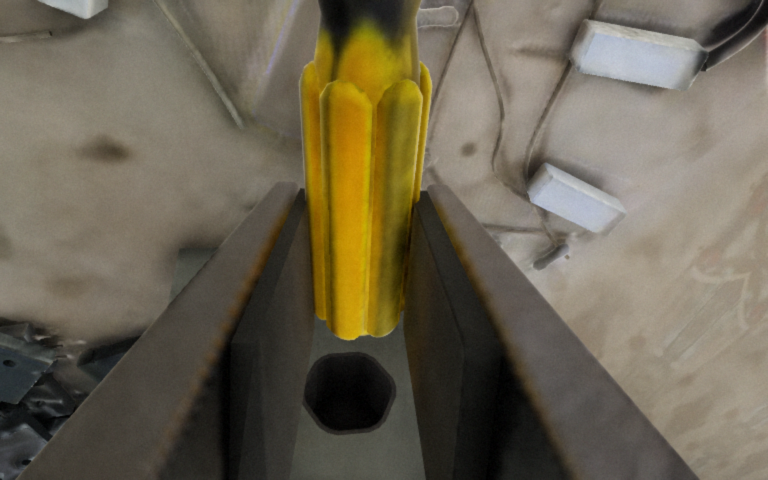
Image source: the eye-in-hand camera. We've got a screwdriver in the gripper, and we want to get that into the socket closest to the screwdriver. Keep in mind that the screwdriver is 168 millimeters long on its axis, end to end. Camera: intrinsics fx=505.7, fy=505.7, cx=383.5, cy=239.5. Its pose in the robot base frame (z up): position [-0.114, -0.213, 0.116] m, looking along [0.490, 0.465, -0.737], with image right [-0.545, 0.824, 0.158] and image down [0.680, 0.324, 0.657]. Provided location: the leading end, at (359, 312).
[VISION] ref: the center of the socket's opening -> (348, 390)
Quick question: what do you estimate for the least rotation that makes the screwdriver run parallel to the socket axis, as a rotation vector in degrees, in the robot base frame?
[-1, 2, -3]
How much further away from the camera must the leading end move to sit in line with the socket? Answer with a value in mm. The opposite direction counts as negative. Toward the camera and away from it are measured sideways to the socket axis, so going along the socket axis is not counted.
0
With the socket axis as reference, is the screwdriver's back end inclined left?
Yes
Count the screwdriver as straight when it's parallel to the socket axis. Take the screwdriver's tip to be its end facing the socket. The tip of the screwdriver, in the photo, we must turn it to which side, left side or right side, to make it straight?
left
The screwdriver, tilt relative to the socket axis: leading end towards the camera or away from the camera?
Towards
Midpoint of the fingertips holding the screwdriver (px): (361, 261)
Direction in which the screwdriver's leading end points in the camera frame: [-0.05, 0.78, 0.62]
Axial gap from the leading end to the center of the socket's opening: 27 mm
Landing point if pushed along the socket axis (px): (350, 389)
